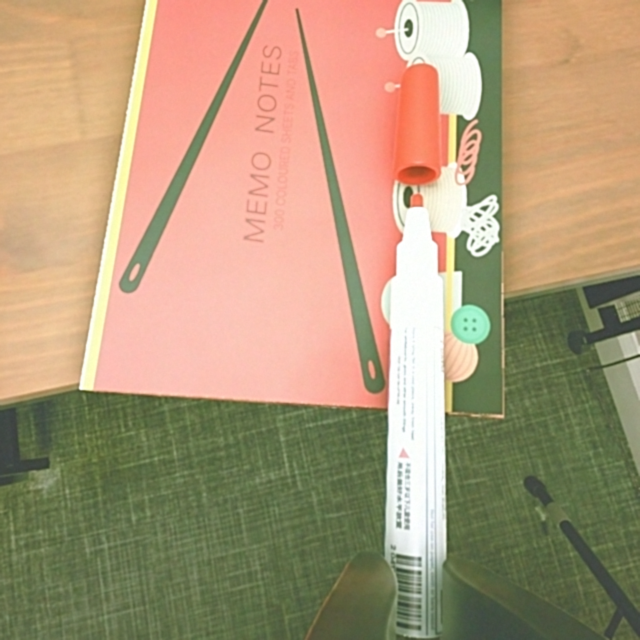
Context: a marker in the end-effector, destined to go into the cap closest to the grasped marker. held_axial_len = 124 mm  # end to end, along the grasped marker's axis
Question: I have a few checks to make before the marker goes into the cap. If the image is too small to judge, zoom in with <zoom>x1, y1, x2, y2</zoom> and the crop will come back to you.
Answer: <zoom>330, 120, 490, 280</zoom>
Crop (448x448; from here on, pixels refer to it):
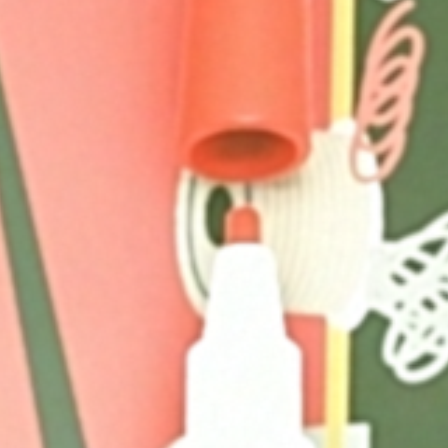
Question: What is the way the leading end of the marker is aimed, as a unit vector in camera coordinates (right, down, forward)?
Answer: [0.06, -0.97, 0.24]
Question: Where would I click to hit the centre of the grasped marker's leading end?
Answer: (244,210)
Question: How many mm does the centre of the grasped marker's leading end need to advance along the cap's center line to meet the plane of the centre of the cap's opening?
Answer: 5.1 mm
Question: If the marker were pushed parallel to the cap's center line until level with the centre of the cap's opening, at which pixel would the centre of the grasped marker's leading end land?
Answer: (245,169)
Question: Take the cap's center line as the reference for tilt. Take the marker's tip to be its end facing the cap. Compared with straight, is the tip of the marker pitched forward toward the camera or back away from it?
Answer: The tip is pitched back away from the camera.
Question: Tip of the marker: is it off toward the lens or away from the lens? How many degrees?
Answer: Away from the lens, 4°
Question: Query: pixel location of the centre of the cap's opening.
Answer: (243,153)
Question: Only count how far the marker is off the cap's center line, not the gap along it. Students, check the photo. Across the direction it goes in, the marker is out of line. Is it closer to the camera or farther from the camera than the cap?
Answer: Farther
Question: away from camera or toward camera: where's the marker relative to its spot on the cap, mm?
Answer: away from camera, 3.8 mm
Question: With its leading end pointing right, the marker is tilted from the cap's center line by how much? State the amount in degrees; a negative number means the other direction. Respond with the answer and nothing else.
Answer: -1
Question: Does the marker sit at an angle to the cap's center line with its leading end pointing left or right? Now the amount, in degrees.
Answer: 1° left
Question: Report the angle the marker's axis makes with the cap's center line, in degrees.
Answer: 4
